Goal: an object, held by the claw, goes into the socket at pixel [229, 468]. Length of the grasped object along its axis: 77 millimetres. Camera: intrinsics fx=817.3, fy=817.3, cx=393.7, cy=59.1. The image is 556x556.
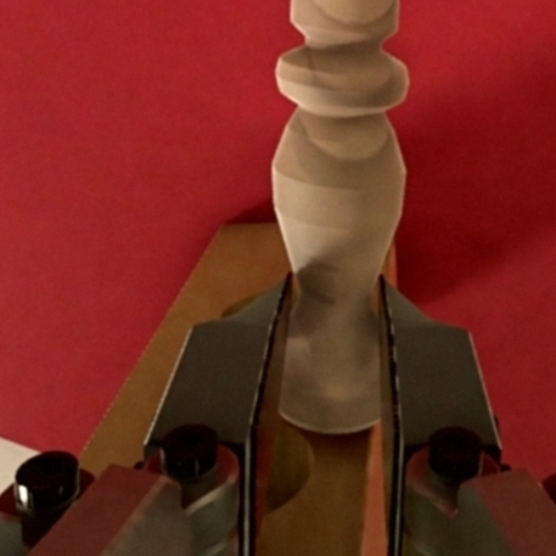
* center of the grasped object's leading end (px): [330, 401]
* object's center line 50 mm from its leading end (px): [353, 135]
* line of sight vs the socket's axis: 54°
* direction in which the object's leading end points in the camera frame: [-0.09, 0.98, 0.19]
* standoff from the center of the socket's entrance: 6.4 mm
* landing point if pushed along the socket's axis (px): [333, 432]
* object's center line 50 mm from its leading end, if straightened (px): [310, 135]

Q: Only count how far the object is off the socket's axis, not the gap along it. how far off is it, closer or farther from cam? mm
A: farther, 4.8 mm

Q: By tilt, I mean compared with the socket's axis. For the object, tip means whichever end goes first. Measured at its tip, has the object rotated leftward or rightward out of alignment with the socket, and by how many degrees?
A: Leftward, 8°

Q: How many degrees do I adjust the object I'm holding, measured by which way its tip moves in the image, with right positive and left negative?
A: 8°
